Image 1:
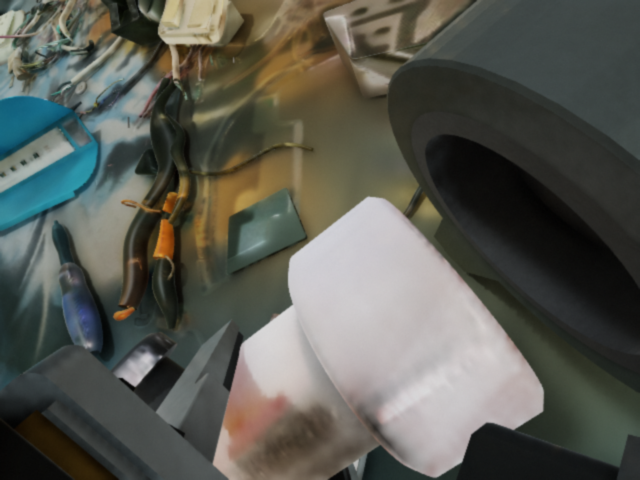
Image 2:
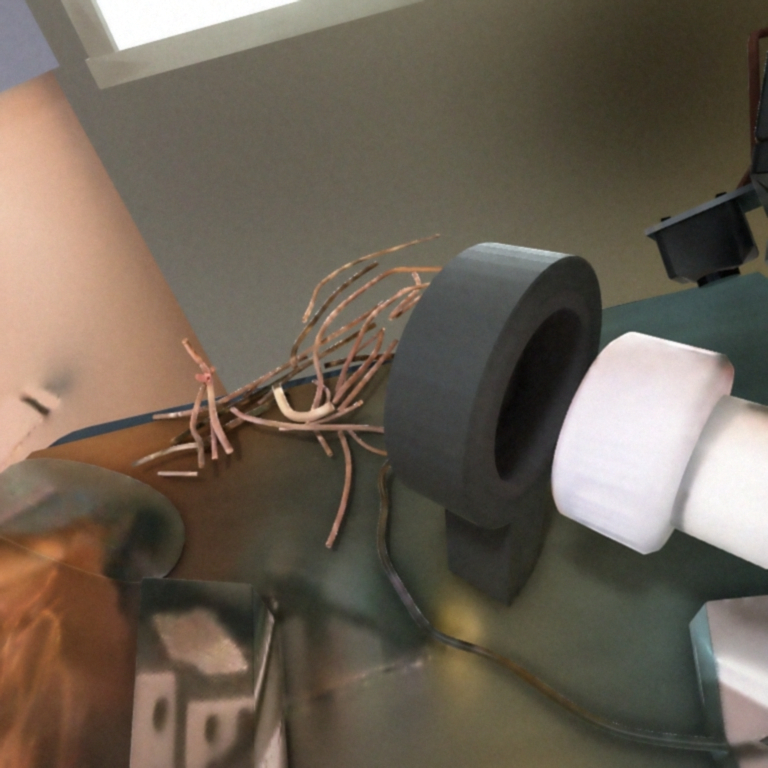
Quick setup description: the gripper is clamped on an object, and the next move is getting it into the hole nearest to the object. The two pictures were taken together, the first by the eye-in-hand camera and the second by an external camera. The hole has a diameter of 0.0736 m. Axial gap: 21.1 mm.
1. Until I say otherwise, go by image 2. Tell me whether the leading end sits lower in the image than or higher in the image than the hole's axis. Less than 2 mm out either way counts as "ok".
lower
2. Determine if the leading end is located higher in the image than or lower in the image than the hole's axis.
lower
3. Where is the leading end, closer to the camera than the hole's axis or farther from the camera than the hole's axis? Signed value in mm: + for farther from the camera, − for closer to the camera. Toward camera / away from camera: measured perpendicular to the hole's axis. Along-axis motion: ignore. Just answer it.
+2
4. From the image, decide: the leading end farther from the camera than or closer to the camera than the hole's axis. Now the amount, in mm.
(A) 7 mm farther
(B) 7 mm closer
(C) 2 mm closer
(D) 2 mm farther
D
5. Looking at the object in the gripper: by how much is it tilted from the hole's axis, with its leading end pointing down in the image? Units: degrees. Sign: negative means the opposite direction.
-1
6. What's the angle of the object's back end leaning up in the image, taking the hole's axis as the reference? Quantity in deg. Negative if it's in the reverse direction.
-1
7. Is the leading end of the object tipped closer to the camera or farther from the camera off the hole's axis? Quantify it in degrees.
farther, 1°
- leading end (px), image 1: [450, 286]
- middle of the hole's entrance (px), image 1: [512, 240]
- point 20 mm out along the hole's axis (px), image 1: [454, 283]
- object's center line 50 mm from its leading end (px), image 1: [320, 378]
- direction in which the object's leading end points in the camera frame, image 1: [0.78, -0.61, -0.13]
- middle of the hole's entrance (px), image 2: [543, 398]
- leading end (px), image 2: [594, 423]
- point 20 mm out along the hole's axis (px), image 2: [592, 415]
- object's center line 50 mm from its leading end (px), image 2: [745, 478]
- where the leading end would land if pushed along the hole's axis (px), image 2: [542, 405]
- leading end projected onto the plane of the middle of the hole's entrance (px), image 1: [509, 242]
